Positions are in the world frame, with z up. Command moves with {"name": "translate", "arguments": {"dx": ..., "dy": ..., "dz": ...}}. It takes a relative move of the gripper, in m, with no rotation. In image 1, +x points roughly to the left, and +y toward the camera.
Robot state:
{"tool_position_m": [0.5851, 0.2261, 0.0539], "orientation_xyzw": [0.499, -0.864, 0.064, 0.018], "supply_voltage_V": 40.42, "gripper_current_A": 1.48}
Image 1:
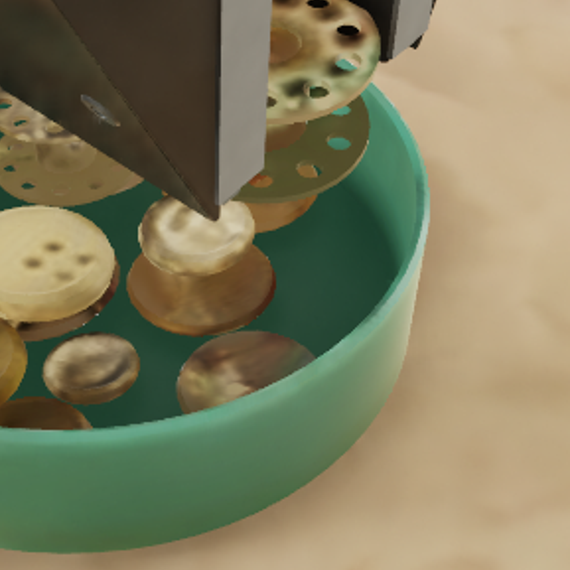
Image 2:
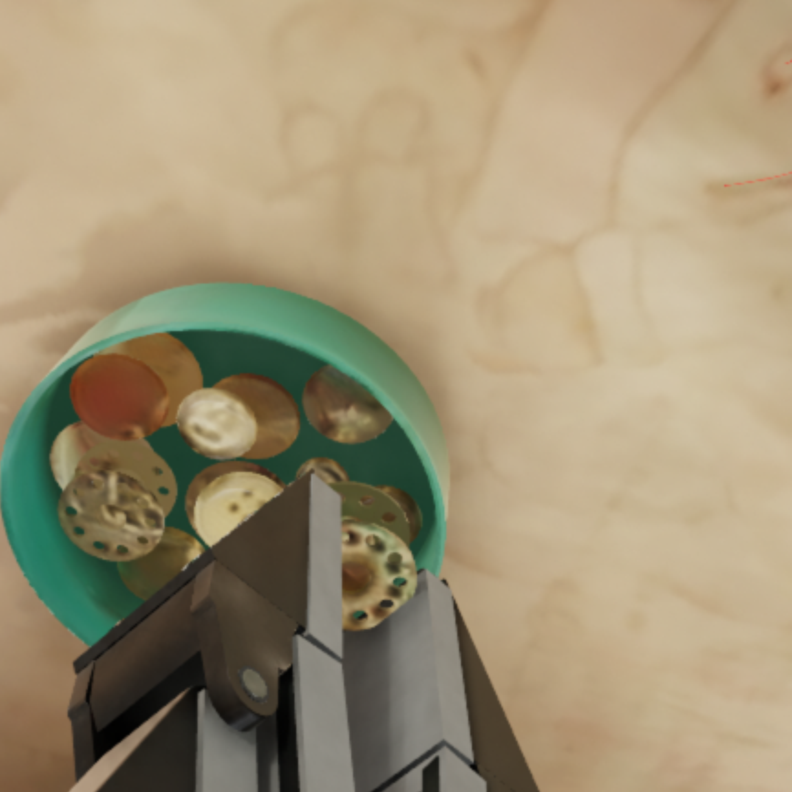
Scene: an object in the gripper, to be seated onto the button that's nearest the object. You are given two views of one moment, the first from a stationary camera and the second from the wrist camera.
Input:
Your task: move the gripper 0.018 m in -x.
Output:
{"name": "translate", "arguments": {"dx": -0.0180, "dy": 0.0000, "dz": 0.0000}}
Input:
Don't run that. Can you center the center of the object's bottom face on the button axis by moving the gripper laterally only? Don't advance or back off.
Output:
{"name": "translate", "arguments": {"dx": 0.0011, "dy": -0.0046, "dz": 0.0000}}
